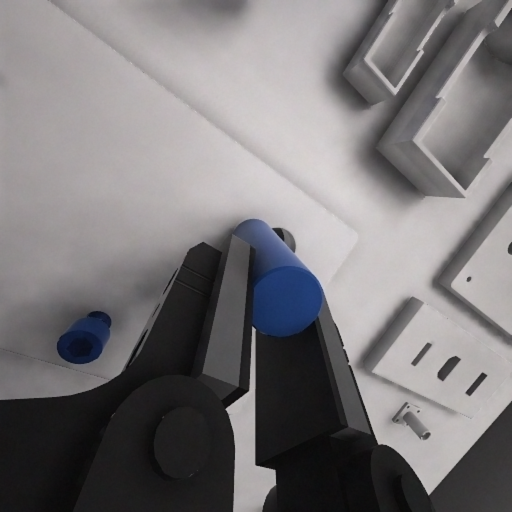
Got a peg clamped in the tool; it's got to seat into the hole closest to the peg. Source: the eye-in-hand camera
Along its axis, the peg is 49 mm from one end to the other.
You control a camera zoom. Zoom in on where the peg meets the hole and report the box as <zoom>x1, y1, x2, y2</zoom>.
<zoom>160, 160, 330, 330</zoom>
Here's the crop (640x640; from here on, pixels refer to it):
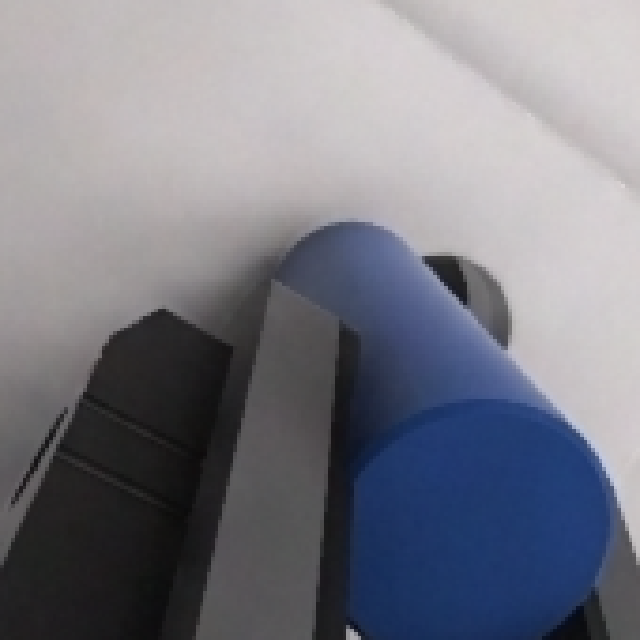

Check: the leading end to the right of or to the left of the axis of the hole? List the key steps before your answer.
Leading end at (349, 298), hole at (435, 334)
Gap along the axis ≈ 1.5 mm
Pushed straight in, it lands at (346, 295)
Its miss has a component of 89.5 px to the left
Scale that way ≈ 9.07 px/mm
Offset = 89.5 / 9.07 = 9.9 mm
Final answer: left

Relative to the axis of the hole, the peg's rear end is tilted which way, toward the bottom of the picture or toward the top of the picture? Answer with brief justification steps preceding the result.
Leading end at (349, 298)
30 mm back along its center line: (404, 408)
If it were straight, that would be at (440, 390)
The difference has a component of 16.4 px toward the bottom of the picture
At about 13.03 px/mm, that's 16.4 / 13.03 = 1.3 mm
Its rear end leans asin(1.3 / 30) = 2° that way, so its leading end points toward the top of the picture
Final answer: down

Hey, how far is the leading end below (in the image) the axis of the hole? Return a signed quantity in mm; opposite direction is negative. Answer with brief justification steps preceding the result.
Leading end at (349, 298), hole at (435, 334)
Gap along the axis ≈ 1.5 mm
Pushed straight in, it lands at (346, 295)
Its miss has a component of 44.0 px toward the top of the picture
Scale that way ≈ 9.1 px/mm
Offset = 44.0 / 9.1 = 4.8 mm
Final answer: -4.8

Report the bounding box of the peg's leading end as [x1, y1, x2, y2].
[271, 221, 426, 372]

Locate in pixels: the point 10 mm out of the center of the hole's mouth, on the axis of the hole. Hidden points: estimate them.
(466, 360)

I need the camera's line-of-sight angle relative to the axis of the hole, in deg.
24
